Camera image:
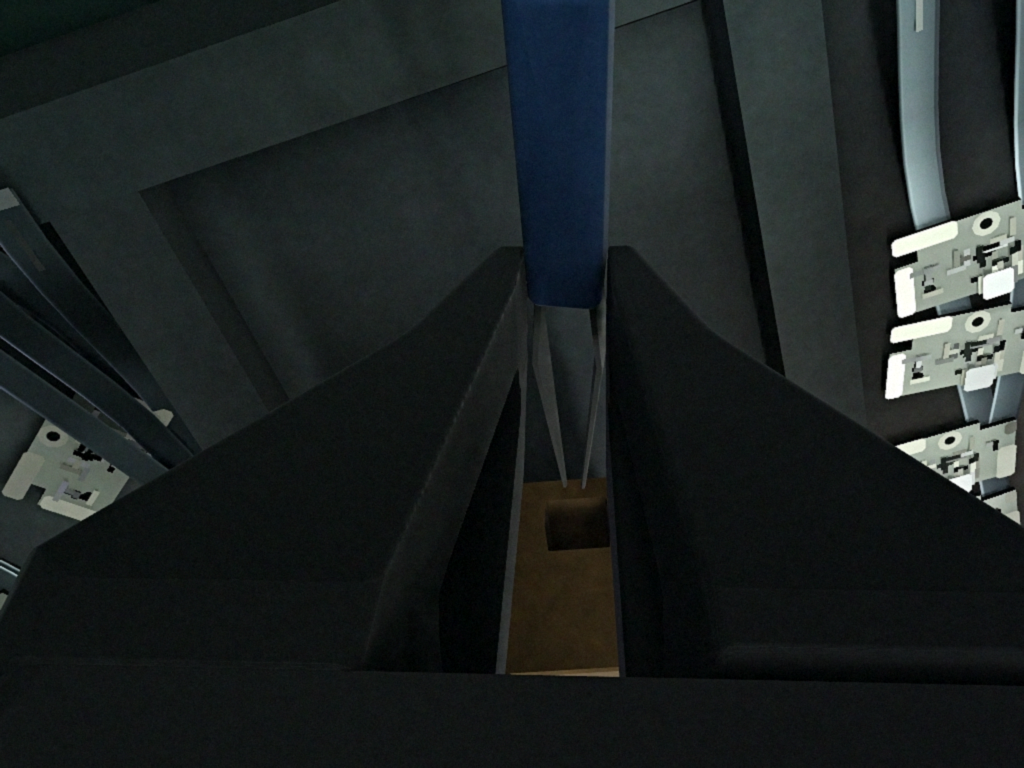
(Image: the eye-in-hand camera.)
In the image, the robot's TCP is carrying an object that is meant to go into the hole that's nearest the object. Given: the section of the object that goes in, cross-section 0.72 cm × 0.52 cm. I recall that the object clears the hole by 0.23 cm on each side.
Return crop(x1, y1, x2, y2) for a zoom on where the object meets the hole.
crop(470, 380, 660, 570)
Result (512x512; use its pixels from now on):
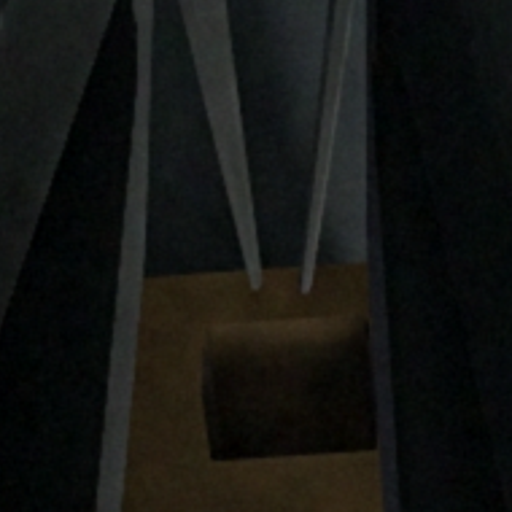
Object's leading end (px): (280, 284)
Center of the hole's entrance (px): (289, 386)
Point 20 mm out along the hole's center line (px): (279, 263)
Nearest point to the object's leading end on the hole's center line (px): (280, 283)
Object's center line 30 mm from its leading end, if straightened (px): (260, 55)
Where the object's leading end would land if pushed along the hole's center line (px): (289, 387)
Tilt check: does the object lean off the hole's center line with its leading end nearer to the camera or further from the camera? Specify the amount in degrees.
Further, 2°
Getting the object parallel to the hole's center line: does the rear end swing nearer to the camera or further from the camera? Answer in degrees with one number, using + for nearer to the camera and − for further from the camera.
-2
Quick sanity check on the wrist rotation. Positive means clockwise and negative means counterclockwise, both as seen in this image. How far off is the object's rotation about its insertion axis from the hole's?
9°
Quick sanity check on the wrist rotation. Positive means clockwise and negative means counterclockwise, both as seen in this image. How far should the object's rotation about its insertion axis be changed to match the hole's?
-9°
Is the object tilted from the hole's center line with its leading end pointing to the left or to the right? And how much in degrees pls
Left, 1°
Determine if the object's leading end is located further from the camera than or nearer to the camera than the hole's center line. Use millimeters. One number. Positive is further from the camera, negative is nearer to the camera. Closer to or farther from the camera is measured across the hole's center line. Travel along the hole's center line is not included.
0.0
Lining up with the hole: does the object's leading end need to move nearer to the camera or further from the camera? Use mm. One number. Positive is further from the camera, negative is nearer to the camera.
0.0
